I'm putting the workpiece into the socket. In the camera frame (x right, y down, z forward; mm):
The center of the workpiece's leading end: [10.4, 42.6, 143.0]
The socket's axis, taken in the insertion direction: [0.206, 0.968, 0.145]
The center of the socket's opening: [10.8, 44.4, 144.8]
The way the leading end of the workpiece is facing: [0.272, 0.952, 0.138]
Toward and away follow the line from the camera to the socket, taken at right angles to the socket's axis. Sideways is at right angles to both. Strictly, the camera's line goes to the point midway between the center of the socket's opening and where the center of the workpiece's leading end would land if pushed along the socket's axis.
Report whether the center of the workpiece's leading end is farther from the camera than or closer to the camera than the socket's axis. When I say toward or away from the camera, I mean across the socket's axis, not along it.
Closer
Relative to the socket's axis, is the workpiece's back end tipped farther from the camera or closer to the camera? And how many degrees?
0°
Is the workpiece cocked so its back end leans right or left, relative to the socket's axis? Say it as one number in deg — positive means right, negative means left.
-4
